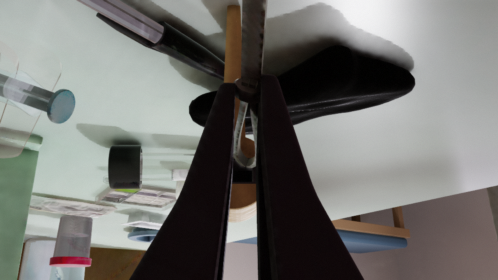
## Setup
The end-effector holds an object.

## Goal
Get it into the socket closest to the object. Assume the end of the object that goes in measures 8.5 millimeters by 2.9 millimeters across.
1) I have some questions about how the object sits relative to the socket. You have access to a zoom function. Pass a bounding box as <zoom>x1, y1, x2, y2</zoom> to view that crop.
<zoom>180, 100, 290, 210</zoom>
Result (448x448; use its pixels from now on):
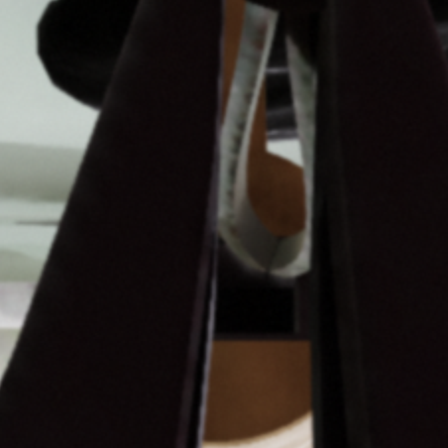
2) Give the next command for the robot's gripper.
Swing the object's back end 7° to the near side, pivoting on its leading end. Roll it 19° counterclockwise, as seen from its back end. Shift the object 4 mm left. Then slide it straight in.
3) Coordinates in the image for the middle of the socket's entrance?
[217, 288]
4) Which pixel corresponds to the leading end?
[273, 256]
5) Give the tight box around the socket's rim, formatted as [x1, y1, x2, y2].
[135, 244, 299, 333]
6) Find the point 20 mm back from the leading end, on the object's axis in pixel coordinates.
[279, 128]
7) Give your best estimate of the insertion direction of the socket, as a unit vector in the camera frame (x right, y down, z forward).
[-0.02, 0.36, 0.93]
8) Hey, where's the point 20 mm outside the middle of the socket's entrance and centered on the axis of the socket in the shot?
[213, 204]
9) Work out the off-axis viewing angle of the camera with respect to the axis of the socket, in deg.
17
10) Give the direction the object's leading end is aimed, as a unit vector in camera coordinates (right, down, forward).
[-0.02, 0.48, 0.88]
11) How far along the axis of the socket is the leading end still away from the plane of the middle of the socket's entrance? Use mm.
8 mm
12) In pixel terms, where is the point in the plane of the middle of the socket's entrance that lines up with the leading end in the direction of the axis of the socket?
[272, 284]
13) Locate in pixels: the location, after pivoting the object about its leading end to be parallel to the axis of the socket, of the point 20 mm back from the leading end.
[277, 162]
